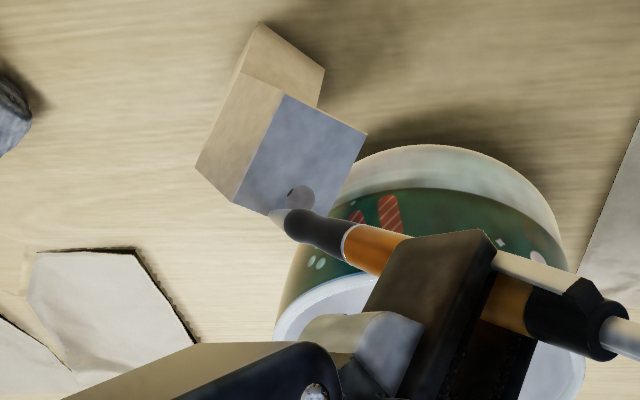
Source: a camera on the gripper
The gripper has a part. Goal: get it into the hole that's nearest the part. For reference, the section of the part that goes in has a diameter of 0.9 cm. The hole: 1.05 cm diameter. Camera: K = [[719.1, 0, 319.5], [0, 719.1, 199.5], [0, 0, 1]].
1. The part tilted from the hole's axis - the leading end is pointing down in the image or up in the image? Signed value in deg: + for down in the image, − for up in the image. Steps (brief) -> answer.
Leading end at (271, 214)
50 mm back along its center line: (354, 243)
If it were straight, that would be at (340, 274)
The difference has a component of 27.1 px up in the image
At about 3.55 px/mm, that's 27.1 / 3.55 = 7.6 mm
Its back end leans asin(7.6 / 50) = 9° that way, so its leading end points down in the image
=> +9
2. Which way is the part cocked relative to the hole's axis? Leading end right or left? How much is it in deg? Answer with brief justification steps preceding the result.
Leading end at (271, 214)
50 mm back along its center line: (354, 243)
If it were straight, that would be at (340, 274)
The difference has a component of 15.1 px right
At about 3.5 px/mm, that's 15.1 / 3.5 = 4.3 mm
Its back end leans asin(4.3 / 50) = 5° that way, so its leading end points left
=> 5° left
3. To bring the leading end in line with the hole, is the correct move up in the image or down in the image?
Up
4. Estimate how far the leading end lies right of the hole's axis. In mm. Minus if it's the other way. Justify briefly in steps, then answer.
Leading end at (271, 214), hole at (300, 200)
Gap along the axis ≈ 1.5 mm
Pushed straight in, it lands at (269, 213)
Its miss has a component of 31.0 px left
Scale that way ≈ 2.9 px/mm
Offset = 31.0 / 2.9 = 10.7 mm
=> -10.7
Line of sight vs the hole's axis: 29°
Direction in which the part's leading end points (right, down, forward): [-0.49, -0.13, 0.86]
